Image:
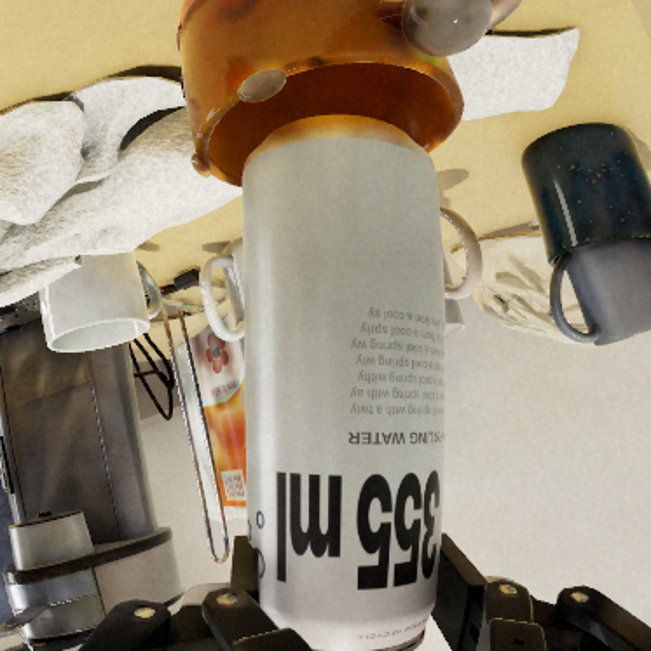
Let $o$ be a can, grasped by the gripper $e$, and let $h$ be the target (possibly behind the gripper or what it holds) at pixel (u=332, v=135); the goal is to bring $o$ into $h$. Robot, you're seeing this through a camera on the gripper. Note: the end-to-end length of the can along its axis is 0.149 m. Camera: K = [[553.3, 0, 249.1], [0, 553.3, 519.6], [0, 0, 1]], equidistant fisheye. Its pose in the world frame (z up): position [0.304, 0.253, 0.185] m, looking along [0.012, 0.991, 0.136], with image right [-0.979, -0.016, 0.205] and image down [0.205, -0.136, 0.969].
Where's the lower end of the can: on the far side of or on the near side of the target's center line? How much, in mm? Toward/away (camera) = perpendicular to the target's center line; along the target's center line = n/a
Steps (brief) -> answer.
Leading end at [337, 148], target at [332, 135]
Gap along the axis ≈ 7.8 mm
Pushed straight in, it lands at [331, 128]
Its miss has a component of 7.3 px to the near side
Scale that way ≈ 1.49 px/mm
Offset = 7.3 / 1.49 = 4.9 mm
Answer: near side, 4.9 mm

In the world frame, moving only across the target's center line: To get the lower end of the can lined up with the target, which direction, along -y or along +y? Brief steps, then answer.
Move right ≈ -0.3 mm, along [-0.96, -0.30, 0.00]
Move to the far side ≈ 4.9 mm, along [-0.30, 0.96, 0.00]
y: -0.3 × -0.3 + 4.9 × 0.96 = 4.8 mm
Answer: +y

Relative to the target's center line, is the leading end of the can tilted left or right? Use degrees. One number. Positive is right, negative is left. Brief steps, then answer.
Leading end at [337, 148]
50 mm back along its center line: [344, 301]
If it were straight, that would be at [378, 297]
The difference has a component of 34.7 px left
At about 3.44 px/mm, that's 34.7 / 3.44 = 10.1 mm
Its tail end leans asin(10.1 / 50) = 12° that way, so its leading end points right
Answer: 12

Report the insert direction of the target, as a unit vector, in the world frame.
[0.00, 0.00, -1.00]

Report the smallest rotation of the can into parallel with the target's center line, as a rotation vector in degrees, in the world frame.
[4, -11, 0]

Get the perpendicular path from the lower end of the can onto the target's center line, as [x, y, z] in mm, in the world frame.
[-1.1, 4.8, 0.0]

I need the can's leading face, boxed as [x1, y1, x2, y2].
[259, 111, 415, 177]

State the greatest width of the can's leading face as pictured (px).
156 px

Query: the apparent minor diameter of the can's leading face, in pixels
66 px

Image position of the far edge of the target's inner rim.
[346, 182]

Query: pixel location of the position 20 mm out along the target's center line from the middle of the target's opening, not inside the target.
[348, 188]

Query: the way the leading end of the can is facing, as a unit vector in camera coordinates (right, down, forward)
[-0.01, -0.98, -0.20]

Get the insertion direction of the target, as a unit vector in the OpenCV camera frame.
[-0.21, -0.97, -0.14]

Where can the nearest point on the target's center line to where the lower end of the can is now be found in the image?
[338, 155]
